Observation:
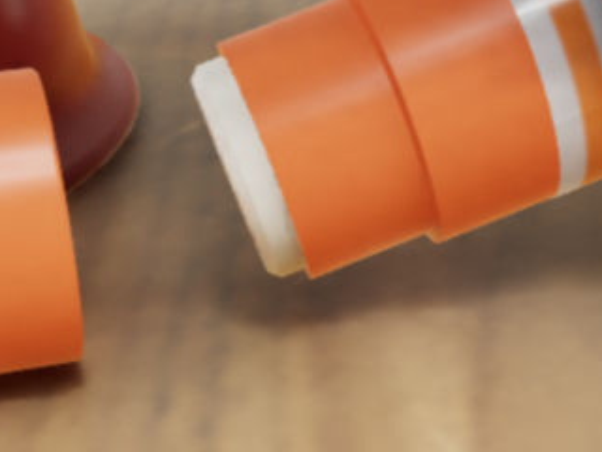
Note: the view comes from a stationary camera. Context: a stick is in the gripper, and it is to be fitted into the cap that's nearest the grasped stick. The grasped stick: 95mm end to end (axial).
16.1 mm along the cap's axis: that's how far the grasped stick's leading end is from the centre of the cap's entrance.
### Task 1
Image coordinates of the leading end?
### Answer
(229, 176)

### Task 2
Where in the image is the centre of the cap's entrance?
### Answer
(57, 216)

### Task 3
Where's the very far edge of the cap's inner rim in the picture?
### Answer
(49, 216)

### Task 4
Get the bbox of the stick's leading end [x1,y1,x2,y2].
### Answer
[186, 70, 271, 280]

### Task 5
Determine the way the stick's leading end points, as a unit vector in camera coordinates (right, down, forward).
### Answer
[-0.93, 0.37, -0.06]

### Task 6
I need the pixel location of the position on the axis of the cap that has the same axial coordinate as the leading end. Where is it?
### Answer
(233, 192)

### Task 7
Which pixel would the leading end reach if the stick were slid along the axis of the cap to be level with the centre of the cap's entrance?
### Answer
(54, 200)

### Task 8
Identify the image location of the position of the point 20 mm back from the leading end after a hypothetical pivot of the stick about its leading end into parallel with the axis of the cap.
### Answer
(430, 150)

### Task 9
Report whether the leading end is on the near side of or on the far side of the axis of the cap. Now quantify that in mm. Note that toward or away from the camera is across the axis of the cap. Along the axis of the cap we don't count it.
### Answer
Can't tell exactly from this view: somewhere between 1.0 mm to the near side and 10.0 mm to the far side. A closer look or another angle would help.

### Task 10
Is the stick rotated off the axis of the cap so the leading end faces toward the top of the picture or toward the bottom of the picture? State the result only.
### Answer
down

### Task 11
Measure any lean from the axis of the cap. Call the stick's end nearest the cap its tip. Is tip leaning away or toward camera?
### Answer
away
